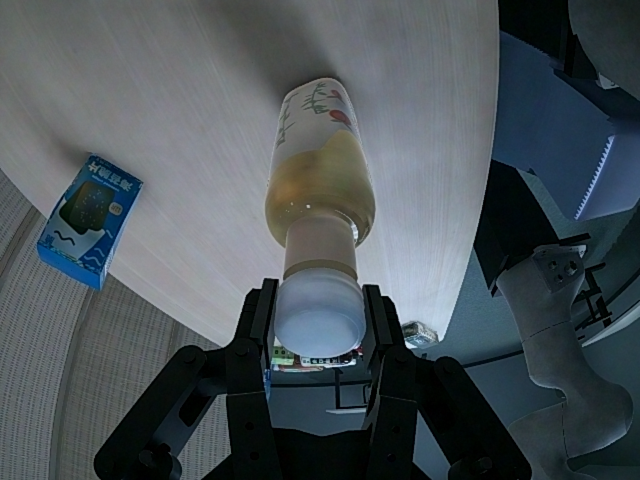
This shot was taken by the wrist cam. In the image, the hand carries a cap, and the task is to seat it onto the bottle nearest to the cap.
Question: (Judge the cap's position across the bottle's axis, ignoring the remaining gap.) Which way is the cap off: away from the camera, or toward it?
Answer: away
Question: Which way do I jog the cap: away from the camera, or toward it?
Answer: toward
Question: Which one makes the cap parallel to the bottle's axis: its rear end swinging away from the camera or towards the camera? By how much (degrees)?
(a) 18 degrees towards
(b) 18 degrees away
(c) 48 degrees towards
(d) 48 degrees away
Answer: b
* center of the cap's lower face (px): [319, 300]
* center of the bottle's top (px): [320, 280]
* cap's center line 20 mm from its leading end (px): [320, 334]
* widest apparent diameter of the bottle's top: 75 px
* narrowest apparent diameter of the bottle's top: 38 px
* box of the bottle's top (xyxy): [283, 259, 357, 297]
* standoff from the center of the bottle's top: 8.1 mm
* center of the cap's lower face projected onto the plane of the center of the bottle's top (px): [319, 286]
